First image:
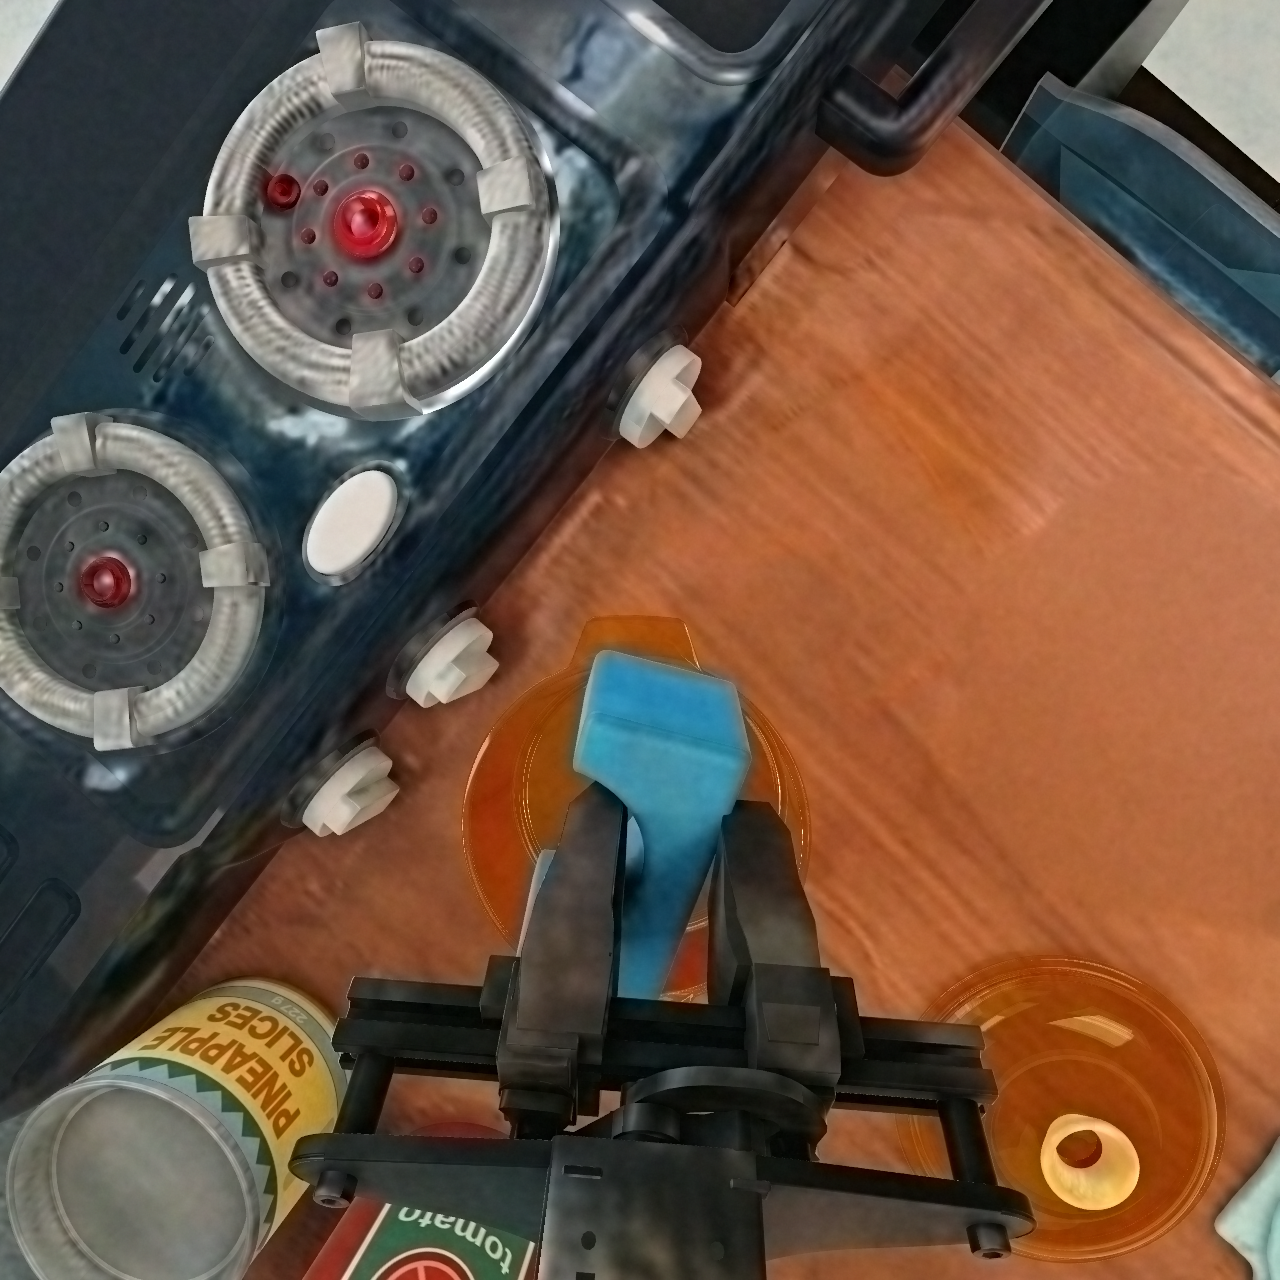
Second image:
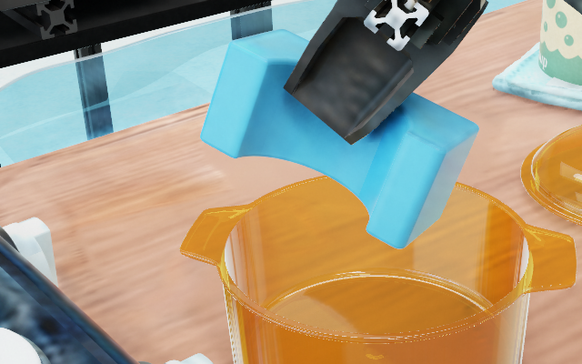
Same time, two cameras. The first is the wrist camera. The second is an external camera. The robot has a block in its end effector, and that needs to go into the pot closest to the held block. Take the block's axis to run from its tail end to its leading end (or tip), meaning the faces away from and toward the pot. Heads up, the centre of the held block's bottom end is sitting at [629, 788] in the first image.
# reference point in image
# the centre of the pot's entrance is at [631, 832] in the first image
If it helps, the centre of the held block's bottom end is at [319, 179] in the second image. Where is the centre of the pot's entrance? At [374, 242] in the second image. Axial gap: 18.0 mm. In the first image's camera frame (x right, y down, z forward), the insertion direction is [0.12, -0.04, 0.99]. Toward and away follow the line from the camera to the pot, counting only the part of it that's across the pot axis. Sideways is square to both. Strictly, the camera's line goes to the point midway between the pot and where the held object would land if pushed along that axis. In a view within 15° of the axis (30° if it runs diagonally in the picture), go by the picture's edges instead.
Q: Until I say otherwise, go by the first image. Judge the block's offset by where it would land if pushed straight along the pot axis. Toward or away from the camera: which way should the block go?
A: Away from the camera
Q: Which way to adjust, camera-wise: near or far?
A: Far.
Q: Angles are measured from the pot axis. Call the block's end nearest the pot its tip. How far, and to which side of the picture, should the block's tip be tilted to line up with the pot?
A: 14° to the right
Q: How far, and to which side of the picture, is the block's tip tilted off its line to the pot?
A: 14° to the left
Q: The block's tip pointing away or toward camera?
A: toward
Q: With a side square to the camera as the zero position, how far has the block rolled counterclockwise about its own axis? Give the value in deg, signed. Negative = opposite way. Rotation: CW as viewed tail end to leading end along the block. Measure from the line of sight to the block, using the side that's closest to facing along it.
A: -13
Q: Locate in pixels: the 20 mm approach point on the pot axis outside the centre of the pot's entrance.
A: [619, 856]
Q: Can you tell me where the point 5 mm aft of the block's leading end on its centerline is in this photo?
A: [628, 800]
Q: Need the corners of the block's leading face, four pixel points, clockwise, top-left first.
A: [598, 645], [739, 682], [655, 911], [531, 882]
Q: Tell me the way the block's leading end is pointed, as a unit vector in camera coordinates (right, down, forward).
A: [0.01, -0.38, 0.92]
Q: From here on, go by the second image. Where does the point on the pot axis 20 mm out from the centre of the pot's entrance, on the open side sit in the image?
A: [373, 178]
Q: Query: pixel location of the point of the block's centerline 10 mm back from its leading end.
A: [331, 147]
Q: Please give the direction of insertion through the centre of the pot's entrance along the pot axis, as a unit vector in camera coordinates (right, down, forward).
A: [0.05, 0.89, 0.46]
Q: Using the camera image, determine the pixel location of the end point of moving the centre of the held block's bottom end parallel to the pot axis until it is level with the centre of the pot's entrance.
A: [322, 235]
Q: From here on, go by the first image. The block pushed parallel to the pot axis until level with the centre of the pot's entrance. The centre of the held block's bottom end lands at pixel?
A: [639, 772]
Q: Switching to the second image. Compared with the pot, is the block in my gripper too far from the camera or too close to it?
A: It's too far from the camera.
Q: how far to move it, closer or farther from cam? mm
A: closer, 4.5 mm
